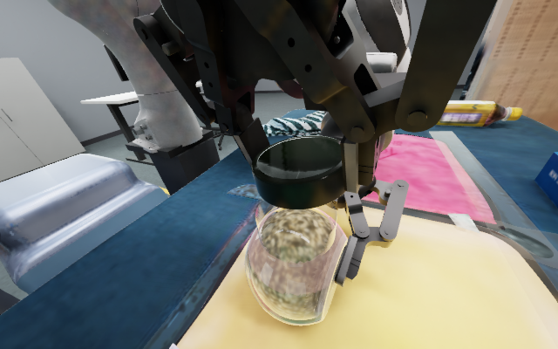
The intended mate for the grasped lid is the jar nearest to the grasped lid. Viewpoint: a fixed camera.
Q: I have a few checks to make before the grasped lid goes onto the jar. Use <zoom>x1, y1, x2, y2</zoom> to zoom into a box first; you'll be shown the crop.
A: <zoom>230, 140, 370, 280</zoom>
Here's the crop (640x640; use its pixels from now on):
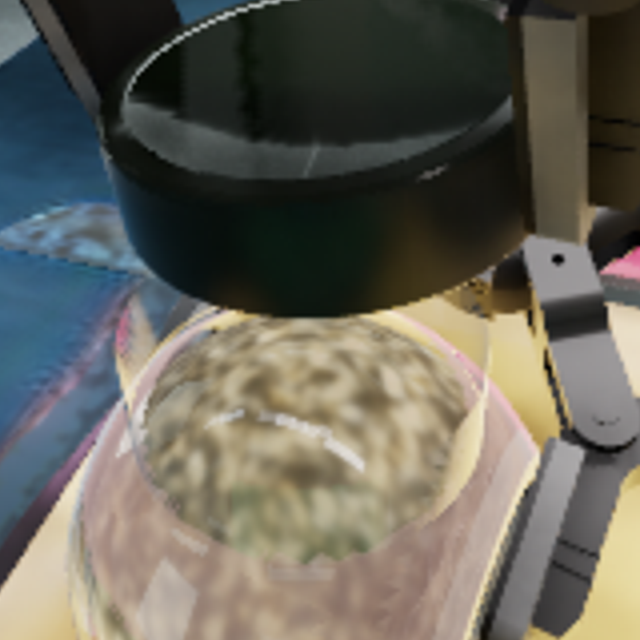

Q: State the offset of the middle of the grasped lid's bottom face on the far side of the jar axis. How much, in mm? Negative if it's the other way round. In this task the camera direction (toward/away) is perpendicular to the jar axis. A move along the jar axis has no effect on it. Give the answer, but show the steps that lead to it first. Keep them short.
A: Lower end at [329, 172], jar at [301, 371]
Gap along the axis ≈ 35.1 mm
Pushed straight on, it lands at [332, 336]
Its miss has a component of 34.7 px further from the camera
Scale that way ≈ 4.26 px/mm
Offset = 34.7 / 4.26 = 8.1 mm
=> 8.1

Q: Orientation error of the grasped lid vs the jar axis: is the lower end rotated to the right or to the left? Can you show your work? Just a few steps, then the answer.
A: Lower end at [329, 172]
10 mm back along its center line: [321, 117]
If it were straight, that would be at [328, 116]
The difference has a component of 7.0 px to the left
At about 6.83 px/mm, that's 7.0 / 6.83 = 1.0 mm
Its tail end leans asin(1.0 / 10) = 6° that way, so its lower end points to the right
=> Right
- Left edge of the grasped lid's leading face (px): [127, 195]
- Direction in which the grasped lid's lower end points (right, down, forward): [0.19, 0.83, 0.53]
